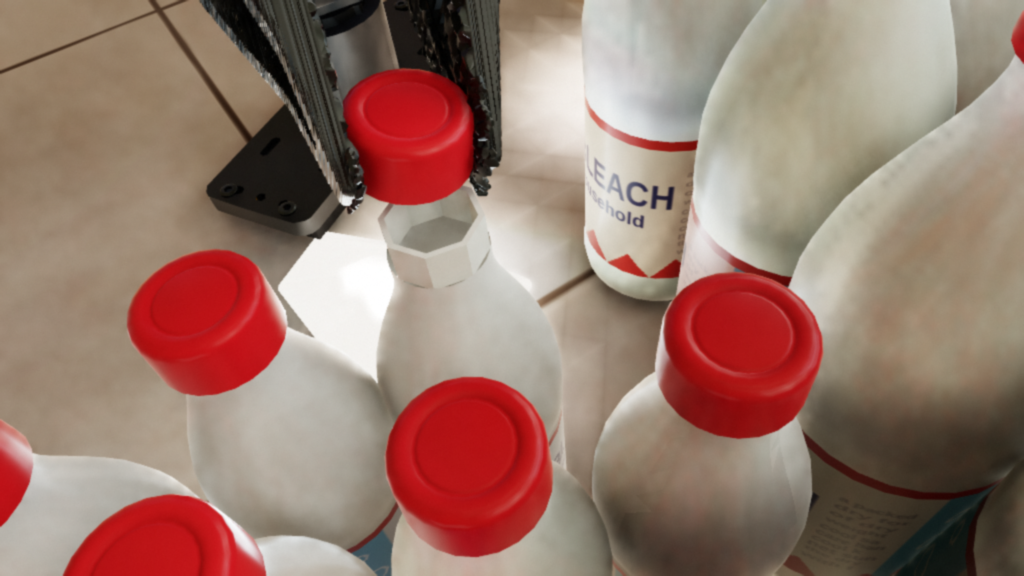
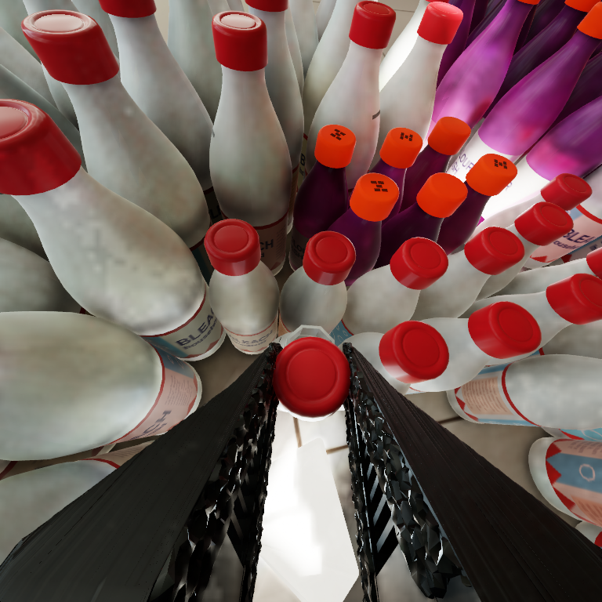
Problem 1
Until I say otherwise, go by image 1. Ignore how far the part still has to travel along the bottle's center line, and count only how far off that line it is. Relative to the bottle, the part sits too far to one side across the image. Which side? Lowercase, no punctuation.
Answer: left
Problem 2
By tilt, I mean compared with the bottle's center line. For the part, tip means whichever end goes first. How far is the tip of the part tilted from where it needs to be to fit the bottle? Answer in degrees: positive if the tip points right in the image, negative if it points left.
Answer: -9°
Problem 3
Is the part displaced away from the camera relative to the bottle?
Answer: Yes
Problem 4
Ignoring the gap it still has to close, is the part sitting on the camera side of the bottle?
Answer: No
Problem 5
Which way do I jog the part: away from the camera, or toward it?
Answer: toward
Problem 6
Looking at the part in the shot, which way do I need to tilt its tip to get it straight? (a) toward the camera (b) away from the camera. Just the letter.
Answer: a
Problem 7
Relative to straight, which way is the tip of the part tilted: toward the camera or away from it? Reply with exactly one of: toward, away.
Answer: away
